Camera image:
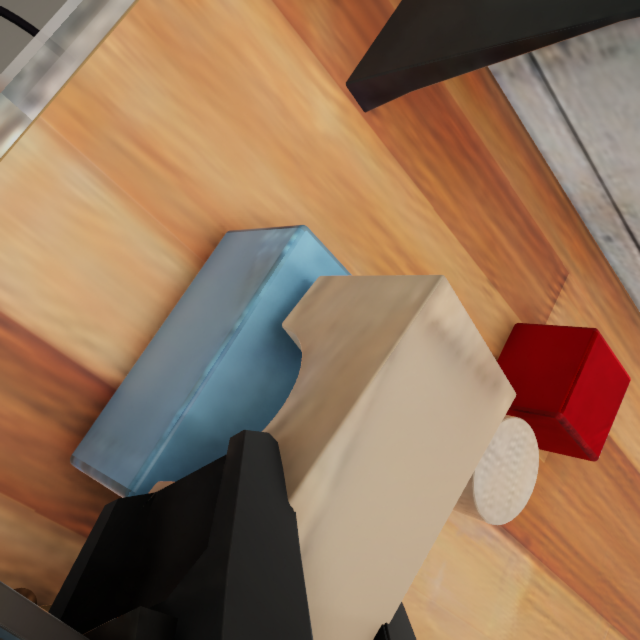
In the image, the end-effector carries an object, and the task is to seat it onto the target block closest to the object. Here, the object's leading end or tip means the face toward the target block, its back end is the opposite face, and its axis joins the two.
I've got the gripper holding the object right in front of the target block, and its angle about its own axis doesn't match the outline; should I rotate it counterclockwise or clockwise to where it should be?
Rotate it 7° counterclockwise.
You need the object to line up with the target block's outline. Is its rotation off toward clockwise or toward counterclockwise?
It's off toward clockwise.
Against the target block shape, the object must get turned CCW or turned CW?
CCW
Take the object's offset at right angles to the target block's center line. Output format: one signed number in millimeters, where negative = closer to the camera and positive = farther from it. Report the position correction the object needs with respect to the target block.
1
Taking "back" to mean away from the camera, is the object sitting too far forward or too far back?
too far forward
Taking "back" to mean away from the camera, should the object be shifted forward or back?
back
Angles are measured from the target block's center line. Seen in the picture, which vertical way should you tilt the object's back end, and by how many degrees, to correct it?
Down, 2°
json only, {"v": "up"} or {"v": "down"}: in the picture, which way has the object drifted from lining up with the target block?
{"v": "down"}
